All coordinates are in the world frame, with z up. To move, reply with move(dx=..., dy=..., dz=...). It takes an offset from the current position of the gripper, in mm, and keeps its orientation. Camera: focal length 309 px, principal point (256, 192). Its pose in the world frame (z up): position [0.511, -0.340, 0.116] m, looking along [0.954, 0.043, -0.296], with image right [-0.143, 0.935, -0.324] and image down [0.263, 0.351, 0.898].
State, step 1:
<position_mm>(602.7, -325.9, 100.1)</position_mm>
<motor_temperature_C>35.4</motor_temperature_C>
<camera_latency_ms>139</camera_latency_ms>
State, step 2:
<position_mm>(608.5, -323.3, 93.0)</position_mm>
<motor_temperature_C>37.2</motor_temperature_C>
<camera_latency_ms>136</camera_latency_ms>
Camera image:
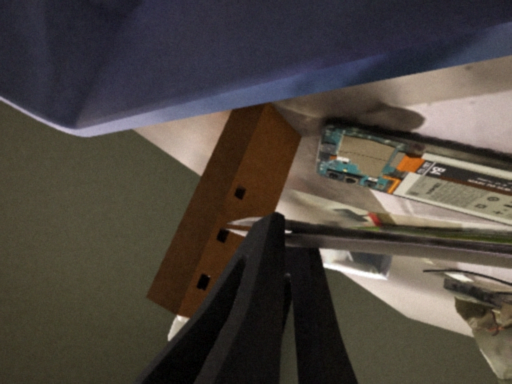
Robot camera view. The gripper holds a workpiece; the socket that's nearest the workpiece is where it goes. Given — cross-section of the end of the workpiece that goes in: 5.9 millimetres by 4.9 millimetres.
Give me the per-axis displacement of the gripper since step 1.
(5.8, 2.6, -7.1)
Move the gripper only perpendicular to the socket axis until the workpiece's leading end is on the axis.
move(dx=0.6, dy=0.8, dz=4.7)
